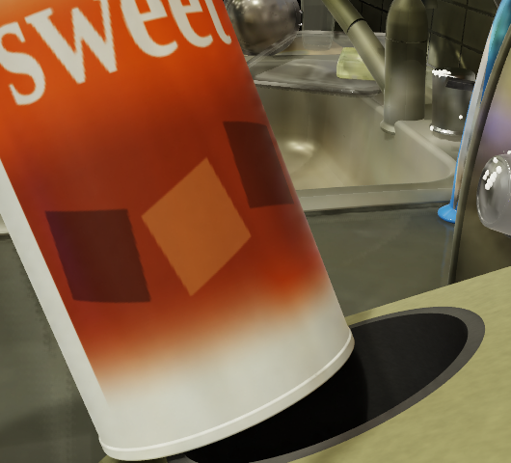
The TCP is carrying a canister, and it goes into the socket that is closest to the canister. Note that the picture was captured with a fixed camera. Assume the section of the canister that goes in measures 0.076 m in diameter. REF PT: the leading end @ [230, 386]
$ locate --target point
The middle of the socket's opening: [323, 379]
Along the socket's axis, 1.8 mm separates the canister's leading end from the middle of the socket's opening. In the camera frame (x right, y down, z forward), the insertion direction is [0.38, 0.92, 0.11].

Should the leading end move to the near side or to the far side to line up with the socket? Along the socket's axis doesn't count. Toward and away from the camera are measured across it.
Near side
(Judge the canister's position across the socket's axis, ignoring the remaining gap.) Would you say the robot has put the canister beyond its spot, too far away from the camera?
Yes
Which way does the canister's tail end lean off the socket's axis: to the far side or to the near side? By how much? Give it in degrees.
Near side, 1°
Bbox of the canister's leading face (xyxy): [104, 328, 354, 461]
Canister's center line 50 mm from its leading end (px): [164, 225]
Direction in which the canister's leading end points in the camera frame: [0.35, 0.93, 0.13]
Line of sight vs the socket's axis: 73°
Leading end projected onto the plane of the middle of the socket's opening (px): [233, 392]
